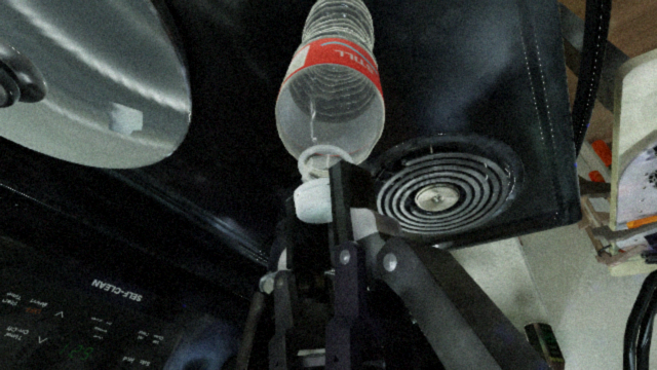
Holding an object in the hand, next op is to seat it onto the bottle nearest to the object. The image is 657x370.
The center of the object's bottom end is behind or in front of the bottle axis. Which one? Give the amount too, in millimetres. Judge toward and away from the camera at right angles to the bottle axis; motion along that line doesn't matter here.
behind, 1 mm
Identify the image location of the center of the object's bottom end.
(322, 191)
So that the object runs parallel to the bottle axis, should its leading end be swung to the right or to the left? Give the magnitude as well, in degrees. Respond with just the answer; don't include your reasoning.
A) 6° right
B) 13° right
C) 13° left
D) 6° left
B
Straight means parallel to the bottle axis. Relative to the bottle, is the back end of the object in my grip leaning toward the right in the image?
Yes
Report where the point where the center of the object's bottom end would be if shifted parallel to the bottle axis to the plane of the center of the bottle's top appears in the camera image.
(323, 183)
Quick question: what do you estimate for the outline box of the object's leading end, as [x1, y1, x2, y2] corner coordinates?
[293, 176, 351, 203]
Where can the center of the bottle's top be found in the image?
(325, 182)
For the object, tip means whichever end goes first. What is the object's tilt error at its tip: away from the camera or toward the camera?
The tip is off by 13° toward the camera.
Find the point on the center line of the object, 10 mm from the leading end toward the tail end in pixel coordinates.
(325, 210)
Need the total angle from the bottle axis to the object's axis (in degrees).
18°
